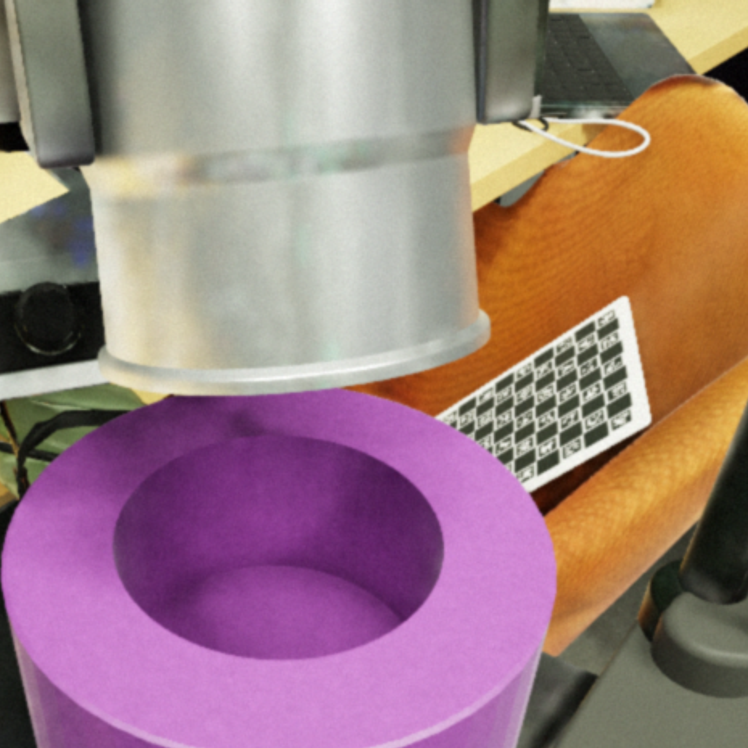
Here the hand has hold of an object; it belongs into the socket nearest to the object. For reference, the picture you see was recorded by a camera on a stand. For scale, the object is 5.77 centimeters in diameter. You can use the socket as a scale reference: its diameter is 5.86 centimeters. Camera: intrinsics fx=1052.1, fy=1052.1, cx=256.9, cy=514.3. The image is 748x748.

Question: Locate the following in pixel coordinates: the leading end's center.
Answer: (292, 344)
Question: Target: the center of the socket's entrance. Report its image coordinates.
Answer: (278, 534)
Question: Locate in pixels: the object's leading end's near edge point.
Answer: (283, 393)
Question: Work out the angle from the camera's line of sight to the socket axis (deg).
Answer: 48°
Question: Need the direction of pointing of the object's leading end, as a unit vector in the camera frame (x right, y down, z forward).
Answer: [0.10, 0.93, 0.35]
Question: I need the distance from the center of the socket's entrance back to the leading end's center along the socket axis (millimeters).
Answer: 42 mm
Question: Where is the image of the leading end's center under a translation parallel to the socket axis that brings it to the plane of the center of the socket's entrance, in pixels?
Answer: (287, 548)
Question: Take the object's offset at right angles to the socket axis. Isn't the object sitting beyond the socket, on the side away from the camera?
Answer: No
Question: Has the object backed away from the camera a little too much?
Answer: No
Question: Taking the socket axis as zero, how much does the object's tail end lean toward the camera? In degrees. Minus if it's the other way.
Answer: -20
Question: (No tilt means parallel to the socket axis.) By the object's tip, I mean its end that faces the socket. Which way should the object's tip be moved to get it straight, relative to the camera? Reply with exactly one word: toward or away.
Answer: away
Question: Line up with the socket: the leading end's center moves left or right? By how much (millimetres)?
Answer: Left, 2 mm
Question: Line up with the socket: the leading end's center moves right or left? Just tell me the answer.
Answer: Left
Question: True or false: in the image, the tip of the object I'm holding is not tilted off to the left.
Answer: True
